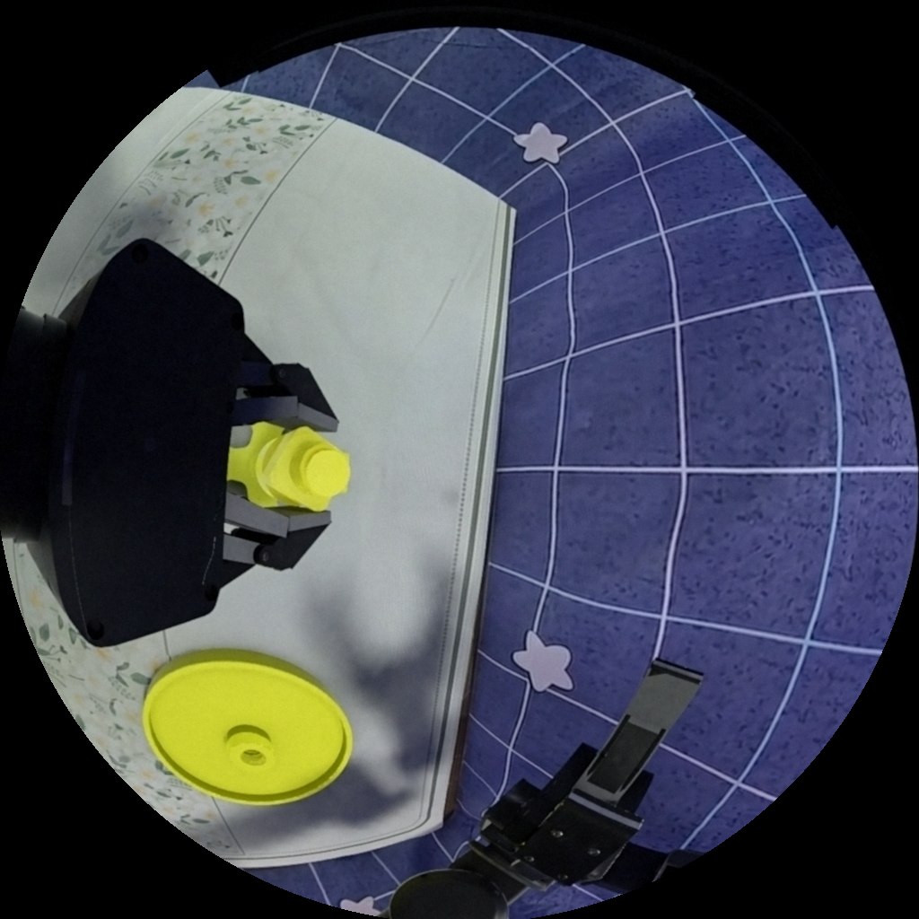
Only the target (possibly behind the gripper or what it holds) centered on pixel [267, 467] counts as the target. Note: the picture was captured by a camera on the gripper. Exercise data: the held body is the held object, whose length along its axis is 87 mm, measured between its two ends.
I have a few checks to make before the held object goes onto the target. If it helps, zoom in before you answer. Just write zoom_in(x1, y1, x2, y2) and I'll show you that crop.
zoom_in(240, 410, 340, 510)
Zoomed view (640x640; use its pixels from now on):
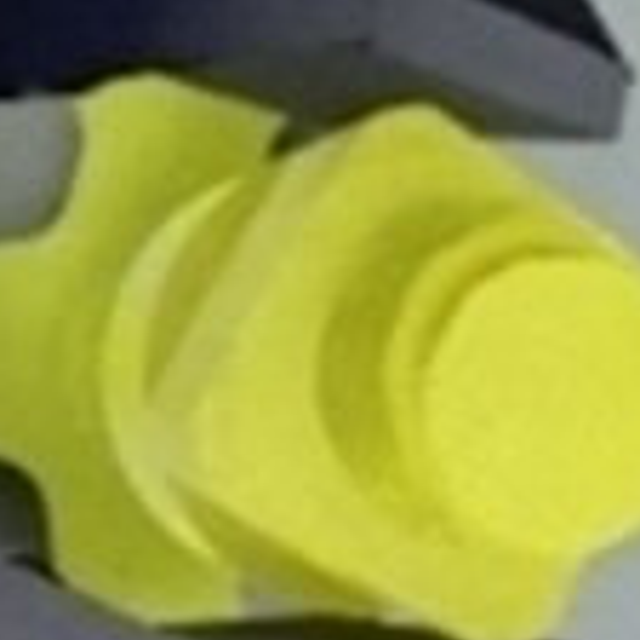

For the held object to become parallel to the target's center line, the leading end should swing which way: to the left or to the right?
right

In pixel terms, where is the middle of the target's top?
[175, 368]

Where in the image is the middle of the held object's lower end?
[293, 375]

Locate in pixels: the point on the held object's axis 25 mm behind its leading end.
[345, 377]

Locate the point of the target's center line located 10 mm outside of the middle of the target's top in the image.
[178, 367]

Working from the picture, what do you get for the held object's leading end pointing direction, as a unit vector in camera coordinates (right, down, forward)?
[-0.68, 0.02, 0.74]

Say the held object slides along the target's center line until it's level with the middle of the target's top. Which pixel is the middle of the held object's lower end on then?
[291, 375]

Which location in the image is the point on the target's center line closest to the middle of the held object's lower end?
[176, 367]

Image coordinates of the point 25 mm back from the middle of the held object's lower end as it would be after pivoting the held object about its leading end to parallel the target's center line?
[318, 376]

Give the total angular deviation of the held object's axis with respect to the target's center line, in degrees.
6

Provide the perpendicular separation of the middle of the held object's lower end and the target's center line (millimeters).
13
